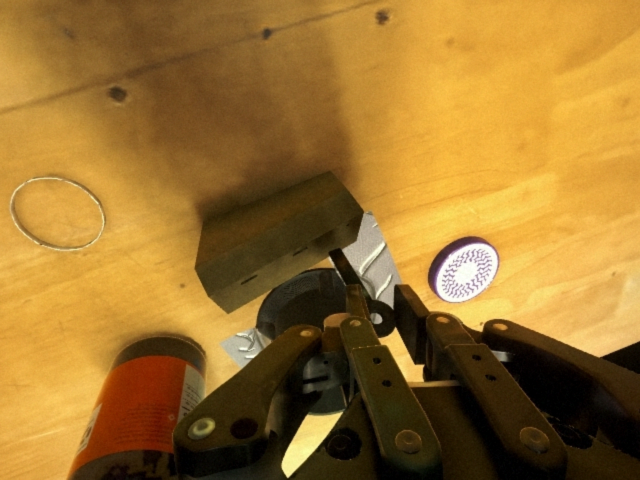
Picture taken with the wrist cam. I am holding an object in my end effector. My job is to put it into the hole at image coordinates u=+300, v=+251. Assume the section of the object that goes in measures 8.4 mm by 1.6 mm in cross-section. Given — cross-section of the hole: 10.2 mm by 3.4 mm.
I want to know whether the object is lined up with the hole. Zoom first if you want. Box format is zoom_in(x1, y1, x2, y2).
zoom_in(280, 200, 390, 310)
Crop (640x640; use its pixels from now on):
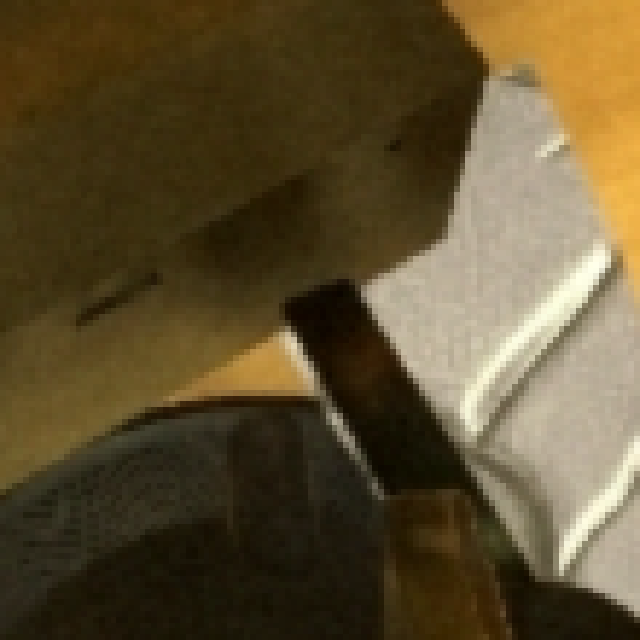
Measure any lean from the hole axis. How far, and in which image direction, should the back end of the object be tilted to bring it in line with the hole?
3° to the right
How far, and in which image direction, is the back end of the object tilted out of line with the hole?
3° to the left
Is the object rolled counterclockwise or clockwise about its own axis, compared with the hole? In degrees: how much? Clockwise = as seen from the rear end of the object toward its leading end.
Can't tell exactly from this view: probably between 22 deg clockwise and 11 deg counterclockwise. I'd look again from closer, or from another side.
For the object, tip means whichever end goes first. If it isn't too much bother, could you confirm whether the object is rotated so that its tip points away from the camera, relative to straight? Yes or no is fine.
Yes
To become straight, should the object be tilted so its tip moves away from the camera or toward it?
It should be tilted so its tip moves toward the camera.
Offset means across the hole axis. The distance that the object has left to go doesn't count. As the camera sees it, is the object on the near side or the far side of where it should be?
the far side
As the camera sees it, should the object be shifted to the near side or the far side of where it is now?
the near side
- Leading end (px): (313, 289)
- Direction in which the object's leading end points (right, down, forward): [-0.43, -0.72, 0.54]
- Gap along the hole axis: 8 mm
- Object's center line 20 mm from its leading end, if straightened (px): (423, 450)
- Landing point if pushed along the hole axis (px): (272, 229)
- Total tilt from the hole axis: 12 deg
